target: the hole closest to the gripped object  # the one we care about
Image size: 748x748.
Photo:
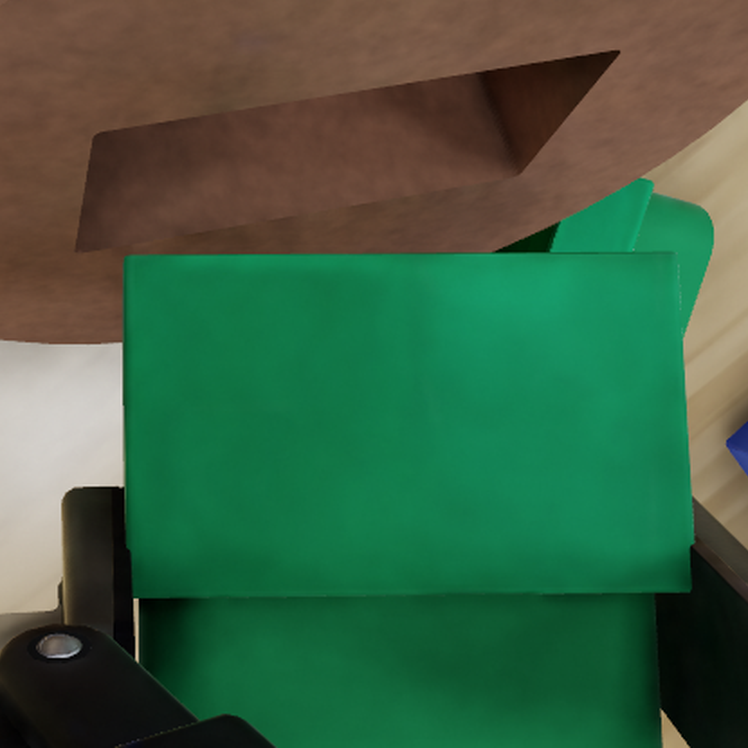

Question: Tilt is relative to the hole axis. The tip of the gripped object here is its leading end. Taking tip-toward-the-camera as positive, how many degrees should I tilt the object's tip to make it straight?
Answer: -9 degrees

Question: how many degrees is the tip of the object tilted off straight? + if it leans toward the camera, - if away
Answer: +9°

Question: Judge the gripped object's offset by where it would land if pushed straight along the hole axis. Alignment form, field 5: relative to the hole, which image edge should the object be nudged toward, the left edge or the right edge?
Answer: Left edge

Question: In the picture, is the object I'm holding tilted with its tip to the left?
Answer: No

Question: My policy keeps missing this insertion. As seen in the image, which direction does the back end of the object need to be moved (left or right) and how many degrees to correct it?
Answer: Right, 15 degrees

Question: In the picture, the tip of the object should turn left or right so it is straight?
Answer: left
